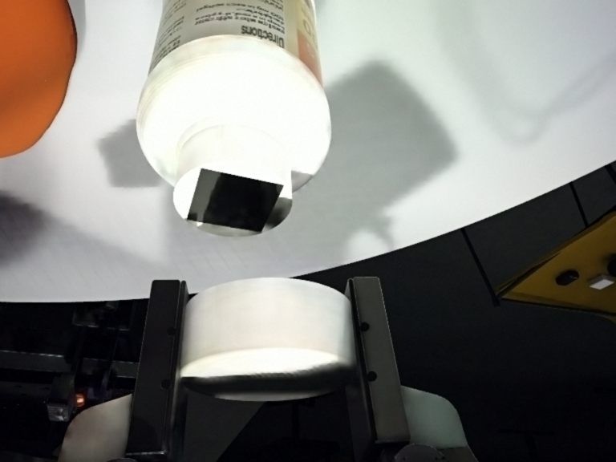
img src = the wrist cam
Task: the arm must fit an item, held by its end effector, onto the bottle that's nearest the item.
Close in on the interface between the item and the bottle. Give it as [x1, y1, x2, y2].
[70, 112, 420, 462]
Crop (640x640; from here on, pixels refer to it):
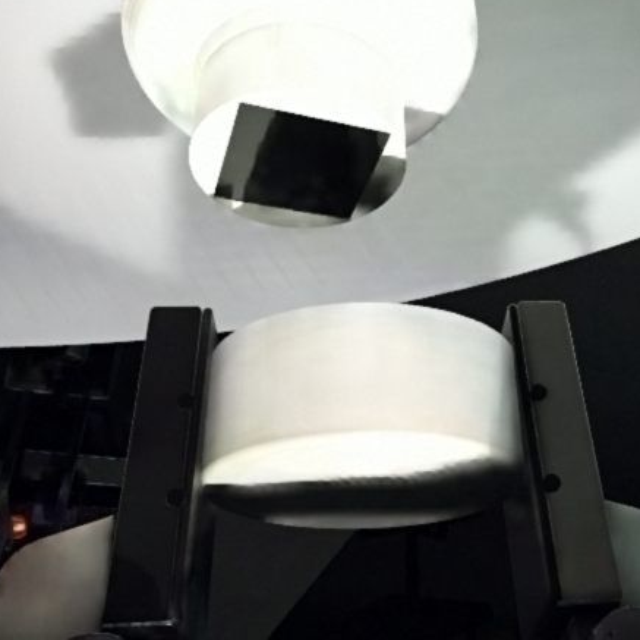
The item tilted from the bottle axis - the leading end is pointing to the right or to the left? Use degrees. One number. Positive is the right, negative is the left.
0.7
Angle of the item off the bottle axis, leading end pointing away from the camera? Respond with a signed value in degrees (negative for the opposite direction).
-4.3
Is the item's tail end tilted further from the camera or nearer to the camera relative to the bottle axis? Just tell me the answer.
Further
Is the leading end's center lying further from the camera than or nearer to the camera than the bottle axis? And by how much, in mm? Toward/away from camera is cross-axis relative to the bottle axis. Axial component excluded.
6 mm further
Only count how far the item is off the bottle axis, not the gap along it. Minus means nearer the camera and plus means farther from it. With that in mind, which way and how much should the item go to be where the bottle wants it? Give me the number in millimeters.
-6 mm
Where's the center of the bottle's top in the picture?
(299, 165)
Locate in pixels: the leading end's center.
(365, 371)
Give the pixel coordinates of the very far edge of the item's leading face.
(360, 422)
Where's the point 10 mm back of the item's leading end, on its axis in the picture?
(365, 447)
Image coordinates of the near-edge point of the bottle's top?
(296, 87)
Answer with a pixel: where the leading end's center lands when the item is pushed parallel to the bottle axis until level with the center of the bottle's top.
(362, 191)
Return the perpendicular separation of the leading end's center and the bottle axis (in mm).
11
